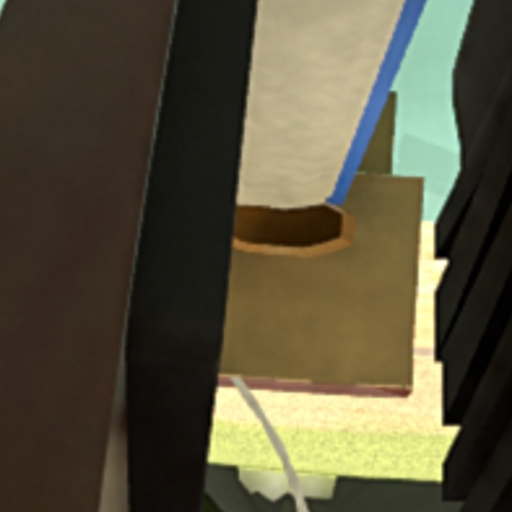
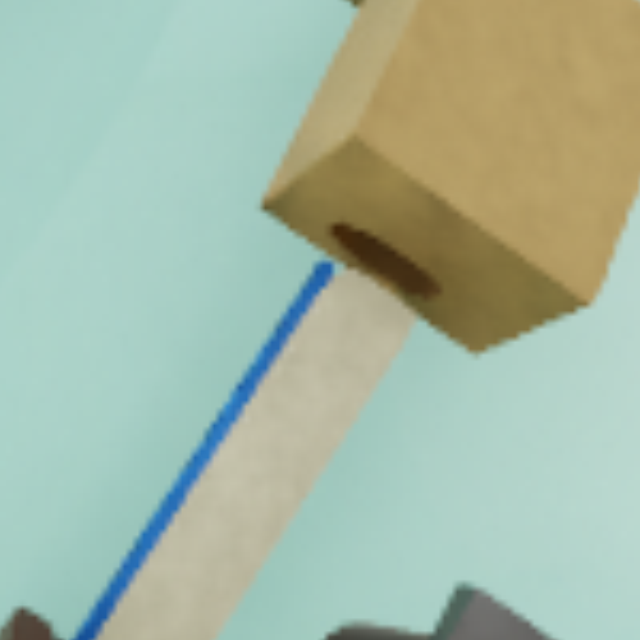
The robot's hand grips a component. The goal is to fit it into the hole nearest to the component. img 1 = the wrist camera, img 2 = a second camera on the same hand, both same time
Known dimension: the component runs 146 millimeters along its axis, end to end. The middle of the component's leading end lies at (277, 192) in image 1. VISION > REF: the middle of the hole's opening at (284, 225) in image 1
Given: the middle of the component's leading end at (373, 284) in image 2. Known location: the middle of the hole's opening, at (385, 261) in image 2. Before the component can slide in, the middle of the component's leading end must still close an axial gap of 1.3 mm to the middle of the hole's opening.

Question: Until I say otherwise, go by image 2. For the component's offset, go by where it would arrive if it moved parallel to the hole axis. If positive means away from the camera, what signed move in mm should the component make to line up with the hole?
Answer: -3.4 mm

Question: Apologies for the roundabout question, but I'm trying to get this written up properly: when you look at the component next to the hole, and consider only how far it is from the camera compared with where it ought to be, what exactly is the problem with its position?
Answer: It's too far from the camera

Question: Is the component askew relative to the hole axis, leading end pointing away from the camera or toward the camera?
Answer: toward

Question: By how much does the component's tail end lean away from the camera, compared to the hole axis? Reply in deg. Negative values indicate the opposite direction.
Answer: 16

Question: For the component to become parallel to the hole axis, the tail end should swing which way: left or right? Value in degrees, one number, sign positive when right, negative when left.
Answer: 8

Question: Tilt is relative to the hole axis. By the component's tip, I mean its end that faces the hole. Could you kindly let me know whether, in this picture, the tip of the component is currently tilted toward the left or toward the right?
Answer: The tip is tilted toward the right.

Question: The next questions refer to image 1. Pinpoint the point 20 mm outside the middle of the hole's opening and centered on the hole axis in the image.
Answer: (287, 230)

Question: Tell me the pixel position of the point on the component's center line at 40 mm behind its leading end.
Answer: (320, 27)

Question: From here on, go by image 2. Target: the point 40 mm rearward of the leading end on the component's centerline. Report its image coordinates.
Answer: (175, 590)

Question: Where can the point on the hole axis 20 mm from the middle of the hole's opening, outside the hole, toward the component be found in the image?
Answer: (315, 414)

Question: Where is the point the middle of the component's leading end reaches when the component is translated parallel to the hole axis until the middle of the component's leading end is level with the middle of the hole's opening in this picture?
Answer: (377, 275)

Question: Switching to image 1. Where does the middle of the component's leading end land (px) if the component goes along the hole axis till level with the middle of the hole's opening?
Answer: (277, 192)

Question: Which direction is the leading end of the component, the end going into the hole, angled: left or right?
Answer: left
